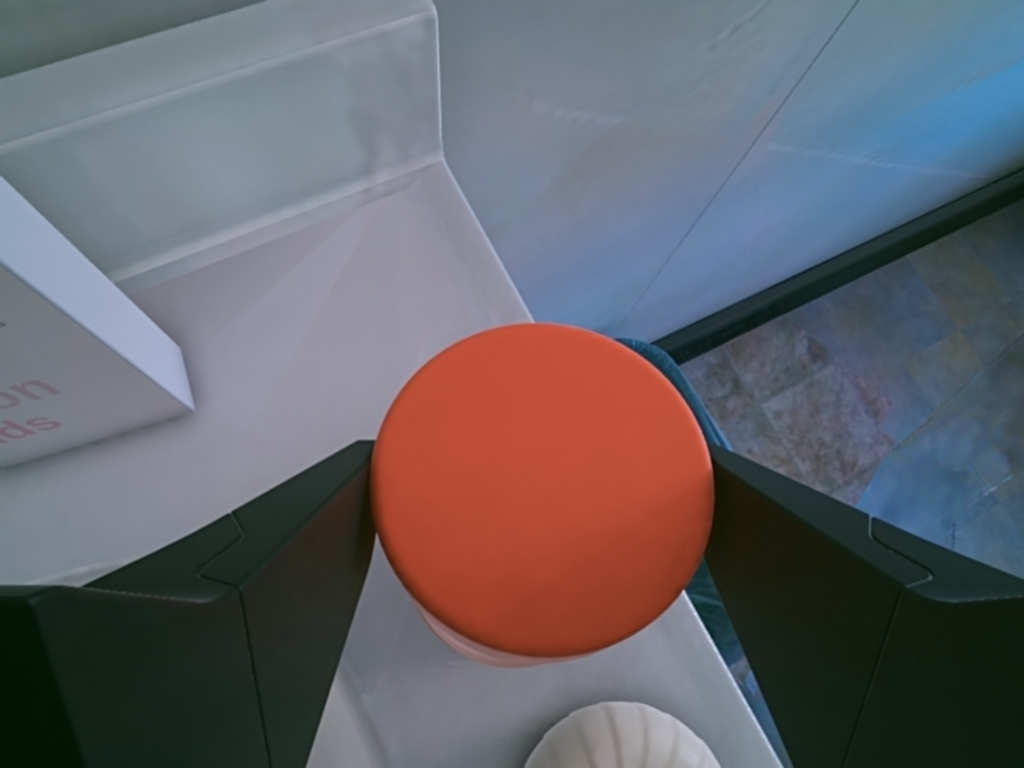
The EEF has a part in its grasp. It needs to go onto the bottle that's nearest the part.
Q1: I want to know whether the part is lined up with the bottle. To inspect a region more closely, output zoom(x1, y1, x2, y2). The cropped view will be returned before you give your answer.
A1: zoom(360, 268, 860, 768)
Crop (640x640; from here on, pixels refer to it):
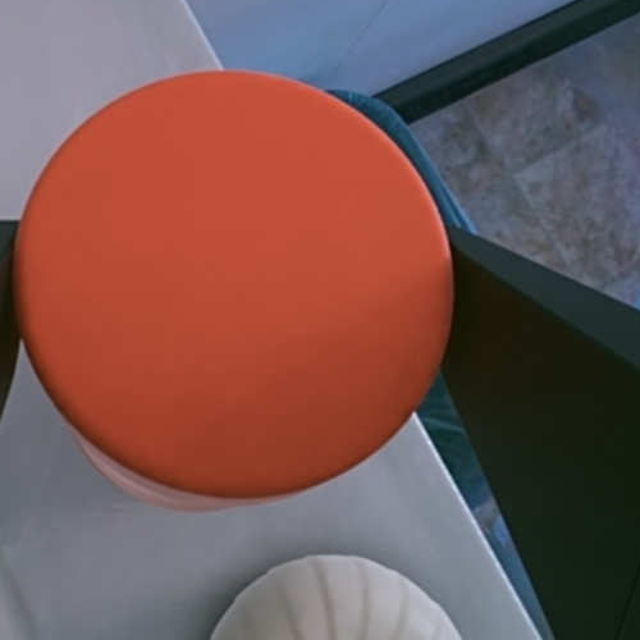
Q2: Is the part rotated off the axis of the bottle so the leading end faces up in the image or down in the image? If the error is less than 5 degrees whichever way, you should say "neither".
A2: down
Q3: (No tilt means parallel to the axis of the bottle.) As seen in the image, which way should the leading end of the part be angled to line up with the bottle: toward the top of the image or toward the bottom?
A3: top
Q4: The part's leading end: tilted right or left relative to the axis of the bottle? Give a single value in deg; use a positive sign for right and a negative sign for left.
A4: 3.8
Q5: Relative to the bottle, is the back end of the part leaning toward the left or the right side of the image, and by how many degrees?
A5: Toward the left side, 3.8 degrees
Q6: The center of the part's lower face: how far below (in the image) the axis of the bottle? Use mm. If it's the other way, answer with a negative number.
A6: -9.5
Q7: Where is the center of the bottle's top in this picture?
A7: [198, 365]
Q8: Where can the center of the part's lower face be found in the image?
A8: [224, 294]
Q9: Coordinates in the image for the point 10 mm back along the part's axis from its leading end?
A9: [230, 273]
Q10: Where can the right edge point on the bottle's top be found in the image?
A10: [331, 365]
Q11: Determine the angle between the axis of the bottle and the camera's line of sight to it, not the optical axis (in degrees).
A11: 6.4
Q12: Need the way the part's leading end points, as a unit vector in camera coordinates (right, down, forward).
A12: [-0.04, 0.44, 0.90]
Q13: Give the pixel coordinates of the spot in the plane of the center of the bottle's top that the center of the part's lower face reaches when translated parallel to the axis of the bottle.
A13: [200, 311]
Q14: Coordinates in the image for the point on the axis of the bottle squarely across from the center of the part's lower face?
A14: [223, 362]
